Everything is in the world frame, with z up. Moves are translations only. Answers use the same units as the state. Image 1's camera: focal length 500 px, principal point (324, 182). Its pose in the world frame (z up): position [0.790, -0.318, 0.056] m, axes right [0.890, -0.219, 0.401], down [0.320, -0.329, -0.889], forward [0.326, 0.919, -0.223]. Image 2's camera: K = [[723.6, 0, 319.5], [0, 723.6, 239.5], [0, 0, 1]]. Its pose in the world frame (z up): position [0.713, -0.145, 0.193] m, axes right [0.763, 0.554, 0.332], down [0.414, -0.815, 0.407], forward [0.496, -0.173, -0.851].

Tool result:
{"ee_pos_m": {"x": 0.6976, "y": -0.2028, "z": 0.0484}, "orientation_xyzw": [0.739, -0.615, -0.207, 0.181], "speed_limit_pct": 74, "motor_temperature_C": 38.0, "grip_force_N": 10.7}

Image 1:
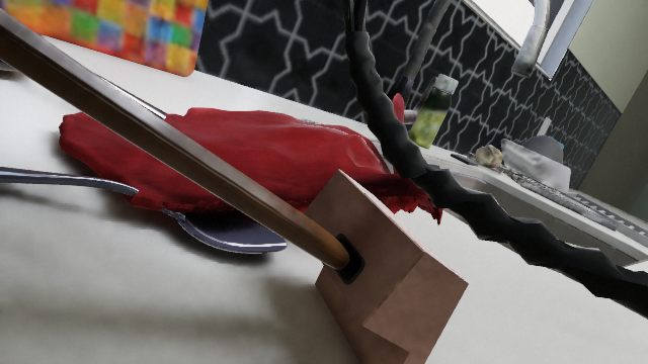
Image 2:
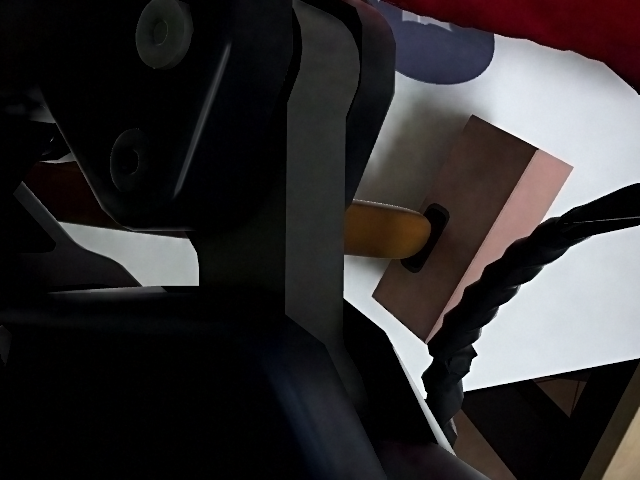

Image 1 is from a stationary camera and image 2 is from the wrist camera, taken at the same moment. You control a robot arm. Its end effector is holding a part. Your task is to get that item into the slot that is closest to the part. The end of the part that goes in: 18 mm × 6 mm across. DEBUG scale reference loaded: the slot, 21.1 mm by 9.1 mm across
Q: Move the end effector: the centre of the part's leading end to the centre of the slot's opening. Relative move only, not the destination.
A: {"x": 0.0001, "y": 0.0001, "z": 0.0002}
